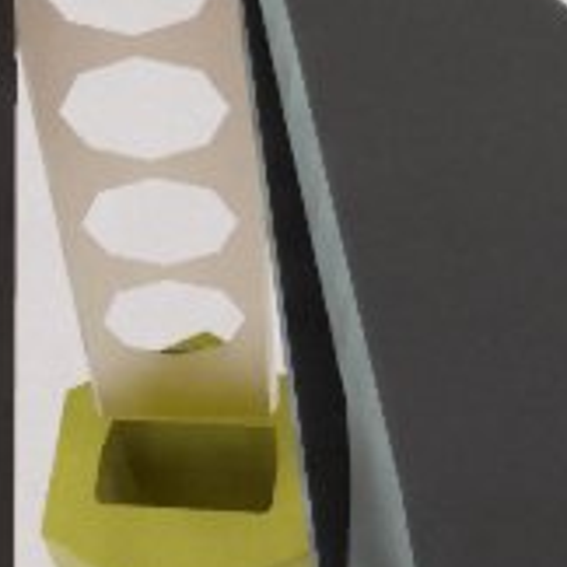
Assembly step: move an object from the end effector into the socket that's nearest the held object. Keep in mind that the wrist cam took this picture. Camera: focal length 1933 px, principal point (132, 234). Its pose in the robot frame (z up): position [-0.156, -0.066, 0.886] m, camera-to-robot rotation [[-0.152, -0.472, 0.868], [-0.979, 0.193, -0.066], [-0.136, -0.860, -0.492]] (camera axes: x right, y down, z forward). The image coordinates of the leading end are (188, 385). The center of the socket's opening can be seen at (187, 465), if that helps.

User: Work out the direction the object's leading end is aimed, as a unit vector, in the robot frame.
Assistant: [0.43, -0.03, -0.90]
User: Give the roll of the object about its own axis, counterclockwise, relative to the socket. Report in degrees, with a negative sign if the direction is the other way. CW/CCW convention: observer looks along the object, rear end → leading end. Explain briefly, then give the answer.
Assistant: Across its leading end, its midline runs from (99, 386) to (277, 383)
Matched to the socket, that would run from (100, 378) to (277, 392)
So it's rolled about 6° counterclockwise
Final answer: 6
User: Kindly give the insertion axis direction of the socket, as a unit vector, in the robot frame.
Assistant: [0.42, -0.10, -0.90]
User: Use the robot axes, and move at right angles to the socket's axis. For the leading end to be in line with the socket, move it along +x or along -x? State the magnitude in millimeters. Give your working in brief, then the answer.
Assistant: Move right ≈ -2.2 mm, along [-0.02, -0.99, 0.10]
Move to the far side ≈ -3.0 mm, along [0.91, 0.03, 0.42]
x: -2.2 × -0.02 + -3.0 × 0.91 = -2.7 mm
Final answer: -x, 2.7 mm
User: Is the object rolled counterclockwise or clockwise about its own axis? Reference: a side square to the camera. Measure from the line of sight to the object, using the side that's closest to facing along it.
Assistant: clockwise
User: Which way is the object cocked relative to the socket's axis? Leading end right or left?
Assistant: left
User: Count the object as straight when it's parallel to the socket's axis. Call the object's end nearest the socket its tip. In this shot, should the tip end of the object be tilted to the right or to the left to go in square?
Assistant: It should be tilted to the right.
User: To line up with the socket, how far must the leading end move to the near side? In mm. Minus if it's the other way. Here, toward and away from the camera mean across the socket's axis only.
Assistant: 3.0
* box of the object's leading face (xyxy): [98, 347, 277, 422]
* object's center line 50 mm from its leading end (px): (145, 45)
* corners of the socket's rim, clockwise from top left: (106, 418), (281, 427), (272, 514), (91, 503)
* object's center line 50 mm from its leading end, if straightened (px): (98, 53)
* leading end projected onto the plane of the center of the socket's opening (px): (201, 433)
